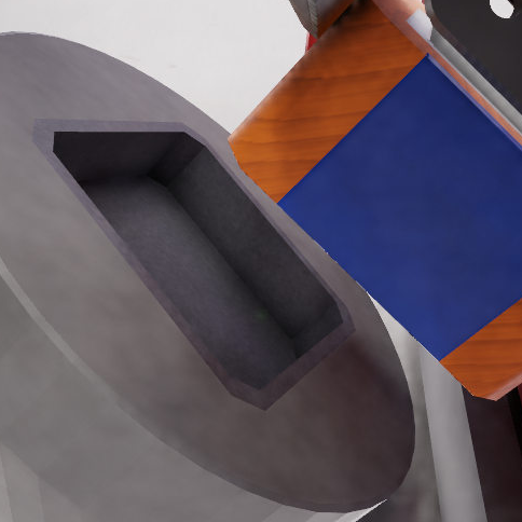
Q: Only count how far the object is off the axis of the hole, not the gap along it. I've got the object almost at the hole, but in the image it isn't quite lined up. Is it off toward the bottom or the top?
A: bottom
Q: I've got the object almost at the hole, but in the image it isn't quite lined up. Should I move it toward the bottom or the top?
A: top
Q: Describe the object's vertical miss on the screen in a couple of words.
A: Too far down
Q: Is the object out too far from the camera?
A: No
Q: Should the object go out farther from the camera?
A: Yes
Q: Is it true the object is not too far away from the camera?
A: Yes
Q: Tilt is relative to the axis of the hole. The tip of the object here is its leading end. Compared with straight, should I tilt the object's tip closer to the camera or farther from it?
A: Closer to the camera.
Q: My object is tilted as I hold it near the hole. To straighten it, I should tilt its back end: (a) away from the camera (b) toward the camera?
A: a
